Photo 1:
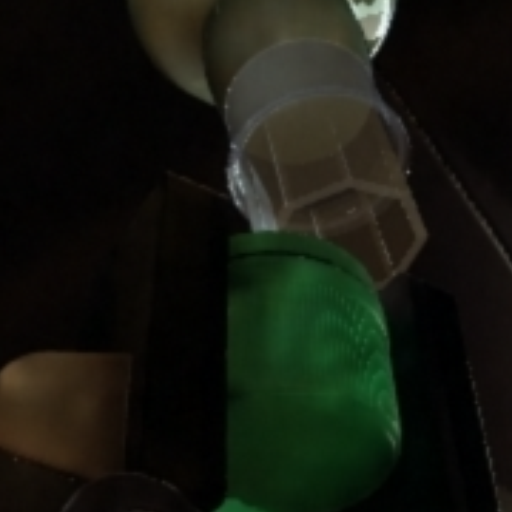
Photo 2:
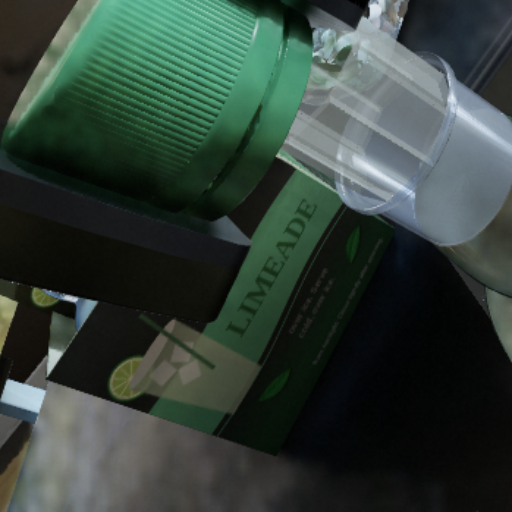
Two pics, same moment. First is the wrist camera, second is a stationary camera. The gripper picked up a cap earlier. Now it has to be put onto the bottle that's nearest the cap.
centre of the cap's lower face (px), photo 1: [267, 311]
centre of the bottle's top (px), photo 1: [344, 245]
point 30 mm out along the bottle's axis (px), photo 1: [408, 451]
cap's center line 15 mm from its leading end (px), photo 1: [273, 417]
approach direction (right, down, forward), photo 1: [-0.17, -0.59, 0.79]
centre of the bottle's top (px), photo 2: [310, 74]
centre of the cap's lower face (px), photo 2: [249, 108]
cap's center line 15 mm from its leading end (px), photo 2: [126, 54]
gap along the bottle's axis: 7 mm
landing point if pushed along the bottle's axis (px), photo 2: [298, 137]
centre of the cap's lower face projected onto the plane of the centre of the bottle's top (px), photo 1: [258, 266]

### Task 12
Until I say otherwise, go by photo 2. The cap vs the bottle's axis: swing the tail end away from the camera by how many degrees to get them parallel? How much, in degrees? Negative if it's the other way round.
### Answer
4

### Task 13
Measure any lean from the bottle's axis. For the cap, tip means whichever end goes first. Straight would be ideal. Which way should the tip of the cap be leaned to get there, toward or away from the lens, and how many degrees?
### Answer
Toward the lens, 4°

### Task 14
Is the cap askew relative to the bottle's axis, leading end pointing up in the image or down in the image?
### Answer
up

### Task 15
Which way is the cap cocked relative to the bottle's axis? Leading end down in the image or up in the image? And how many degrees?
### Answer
6° up

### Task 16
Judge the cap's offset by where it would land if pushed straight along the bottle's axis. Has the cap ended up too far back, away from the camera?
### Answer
No

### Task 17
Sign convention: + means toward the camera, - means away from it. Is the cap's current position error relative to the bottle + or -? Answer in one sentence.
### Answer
The error is +.

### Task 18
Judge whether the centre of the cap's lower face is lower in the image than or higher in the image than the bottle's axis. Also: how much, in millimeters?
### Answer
7 mm lower
